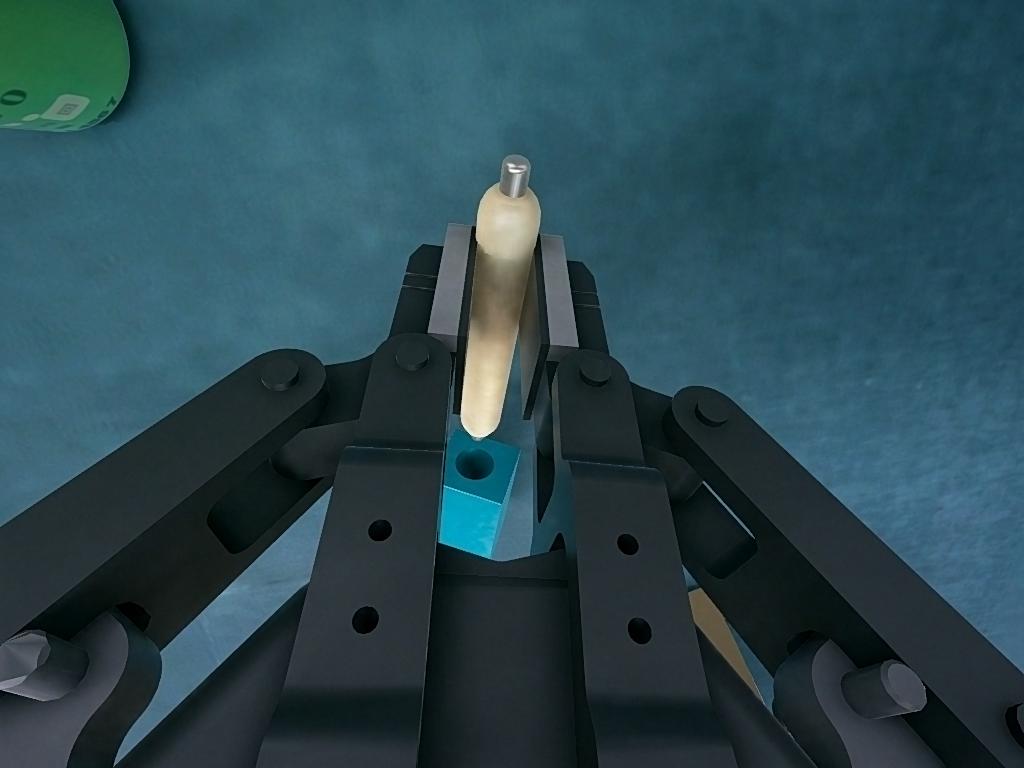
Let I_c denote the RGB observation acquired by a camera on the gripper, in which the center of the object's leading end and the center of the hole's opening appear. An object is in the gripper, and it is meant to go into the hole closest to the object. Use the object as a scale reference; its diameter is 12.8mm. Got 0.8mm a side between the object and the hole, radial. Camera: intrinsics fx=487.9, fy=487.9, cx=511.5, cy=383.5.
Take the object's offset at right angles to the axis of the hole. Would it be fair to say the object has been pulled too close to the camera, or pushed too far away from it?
pulled
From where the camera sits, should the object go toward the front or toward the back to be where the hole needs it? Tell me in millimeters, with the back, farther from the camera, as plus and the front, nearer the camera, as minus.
+2.1 mm
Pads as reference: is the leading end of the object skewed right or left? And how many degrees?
0 deg
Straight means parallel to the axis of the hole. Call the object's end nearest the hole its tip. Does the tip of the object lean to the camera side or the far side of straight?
It leans to the far side, by 9°.
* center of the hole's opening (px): [474, 463]
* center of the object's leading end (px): [477, 437]
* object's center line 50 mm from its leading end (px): [491, 339]
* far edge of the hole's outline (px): [476, 448]
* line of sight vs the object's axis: 31 deg
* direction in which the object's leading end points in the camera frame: [-0.13, 0.60, 0.79]
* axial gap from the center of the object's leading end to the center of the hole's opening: 17.5 mm
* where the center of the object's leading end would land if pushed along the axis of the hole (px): [473, 468]
